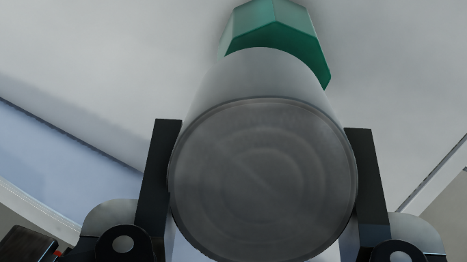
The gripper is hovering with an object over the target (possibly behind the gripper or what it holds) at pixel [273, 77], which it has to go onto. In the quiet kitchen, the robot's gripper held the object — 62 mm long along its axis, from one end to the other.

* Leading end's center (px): (259, 111)
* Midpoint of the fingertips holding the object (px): (259, 146)
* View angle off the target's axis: 22°
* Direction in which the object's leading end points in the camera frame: [0.06, -0.32, 0.95]
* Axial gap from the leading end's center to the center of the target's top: 21 mm
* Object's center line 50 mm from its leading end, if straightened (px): (264, 195)
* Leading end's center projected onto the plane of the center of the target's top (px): (257, 87)

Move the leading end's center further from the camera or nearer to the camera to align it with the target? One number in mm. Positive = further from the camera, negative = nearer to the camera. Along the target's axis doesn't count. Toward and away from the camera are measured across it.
-3

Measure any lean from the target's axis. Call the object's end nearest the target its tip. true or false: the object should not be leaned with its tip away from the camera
true

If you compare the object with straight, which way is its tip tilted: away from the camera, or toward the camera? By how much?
Away from the camera, 9 degrees
